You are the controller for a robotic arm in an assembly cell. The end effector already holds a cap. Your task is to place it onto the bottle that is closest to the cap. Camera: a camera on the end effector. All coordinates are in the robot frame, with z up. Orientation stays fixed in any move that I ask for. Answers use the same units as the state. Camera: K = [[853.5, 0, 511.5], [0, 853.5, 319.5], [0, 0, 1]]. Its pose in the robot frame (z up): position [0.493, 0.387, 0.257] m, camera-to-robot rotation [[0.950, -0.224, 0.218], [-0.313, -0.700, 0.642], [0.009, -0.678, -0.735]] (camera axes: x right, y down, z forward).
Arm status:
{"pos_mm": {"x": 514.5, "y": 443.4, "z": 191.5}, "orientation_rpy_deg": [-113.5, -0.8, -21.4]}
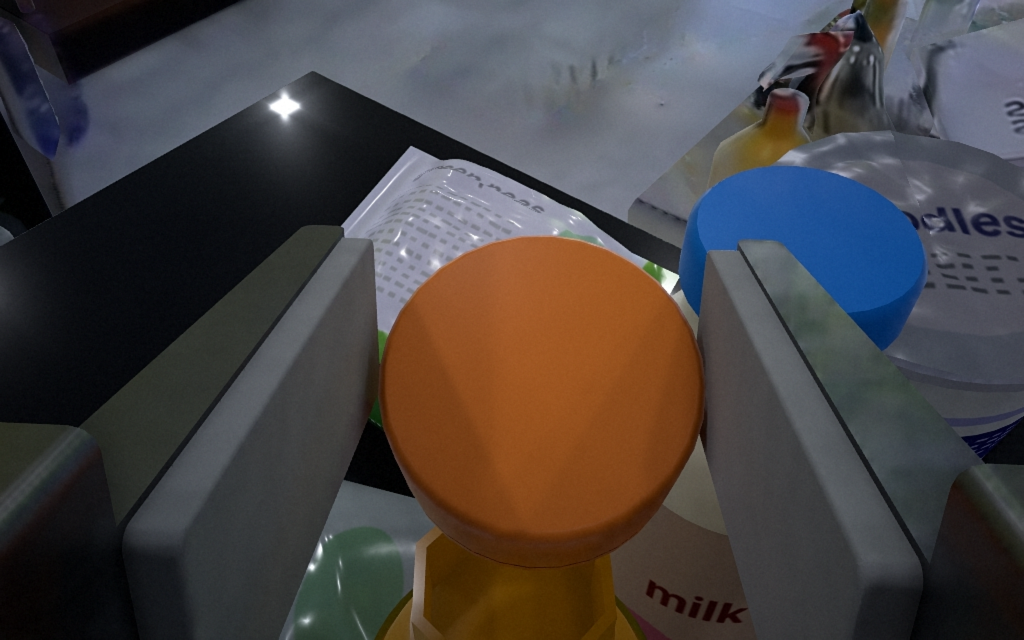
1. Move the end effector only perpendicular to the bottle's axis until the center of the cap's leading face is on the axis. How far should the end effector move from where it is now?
{"x": -5.4, "y": -7.5, "z": 0.0}
